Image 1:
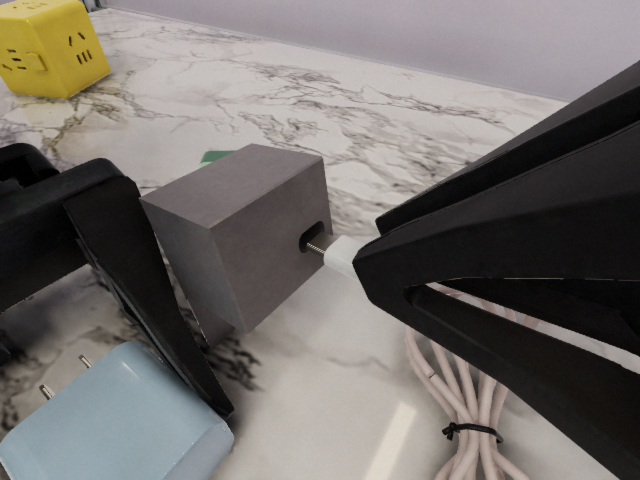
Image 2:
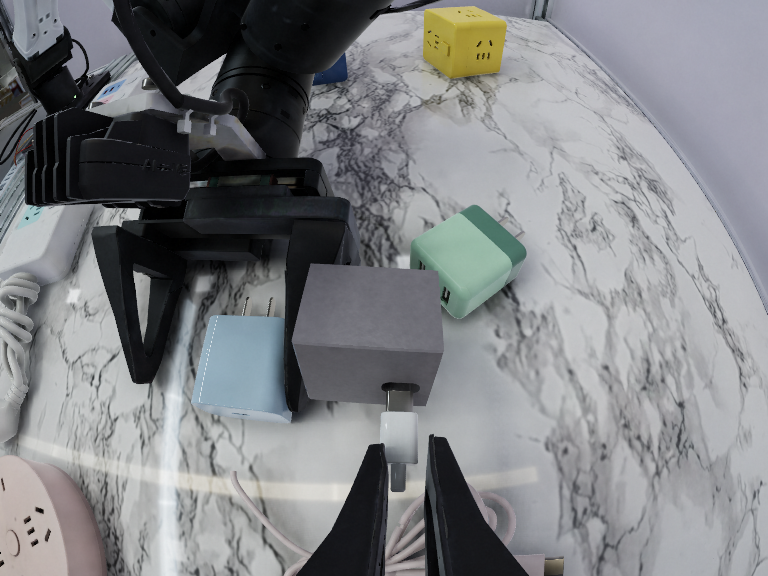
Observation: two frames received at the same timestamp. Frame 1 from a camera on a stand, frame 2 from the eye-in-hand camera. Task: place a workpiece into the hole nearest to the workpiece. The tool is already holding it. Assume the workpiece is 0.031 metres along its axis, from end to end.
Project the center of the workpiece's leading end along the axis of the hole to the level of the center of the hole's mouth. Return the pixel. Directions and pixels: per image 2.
[399, 389]
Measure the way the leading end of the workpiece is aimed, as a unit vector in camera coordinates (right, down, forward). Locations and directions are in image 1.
[-0.79, -0.36, 0.49]
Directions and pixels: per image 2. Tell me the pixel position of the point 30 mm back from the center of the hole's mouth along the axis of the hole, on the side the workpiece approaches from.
[398, 484]
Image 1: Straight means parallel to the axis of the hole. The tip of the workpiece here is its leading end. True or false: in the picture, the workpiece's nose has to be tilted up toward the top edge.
False
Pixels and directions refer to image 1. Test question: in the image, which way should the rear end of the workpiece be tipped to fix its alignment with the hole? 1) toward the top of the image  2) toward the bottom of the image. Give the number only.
1
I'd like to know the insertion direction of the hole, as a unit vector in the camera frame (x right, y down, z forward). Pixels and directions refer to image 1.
[-0.78, -0.28, 0.57]
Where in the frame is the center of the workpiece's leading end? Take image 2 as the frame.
[399, 391]
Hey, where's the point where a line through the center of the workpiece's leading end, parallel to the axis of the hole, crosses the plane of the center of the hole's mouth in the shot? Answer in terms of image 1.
[312, 239]
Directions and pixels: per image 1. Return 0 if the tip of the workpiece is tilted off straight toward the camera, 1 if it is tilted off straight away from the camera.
0
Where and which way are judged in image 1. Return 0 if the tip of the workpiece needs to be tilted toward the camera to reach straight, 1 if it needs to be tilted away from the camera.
1
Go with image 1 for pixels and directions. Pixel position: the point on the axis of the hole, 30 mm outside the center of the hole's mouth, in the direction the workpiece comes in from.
[404, 270]
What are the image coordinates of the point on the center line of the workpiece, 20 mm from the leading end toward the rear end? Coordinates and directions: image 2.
[398, 456]
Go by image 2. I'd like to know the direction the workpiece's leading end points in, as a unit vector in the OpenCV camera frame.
[0.03, -0.81, 0.59]
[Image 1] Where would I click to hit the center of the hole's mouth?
[312, 237]
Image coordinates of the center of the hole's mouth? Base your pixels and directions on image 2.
[400, 388]
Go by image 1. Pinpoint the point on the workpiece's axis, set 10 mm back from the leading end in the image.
[342, 253]
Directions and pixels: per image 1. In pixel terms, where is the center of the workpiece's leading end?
[314, 240]
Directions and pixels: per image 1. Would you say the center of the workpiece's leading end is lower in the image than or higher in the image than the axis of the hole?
Lower
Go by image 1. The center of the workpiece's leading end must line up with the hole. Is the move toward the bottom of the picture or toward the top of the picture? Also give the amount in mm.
Up, 0.7 mm
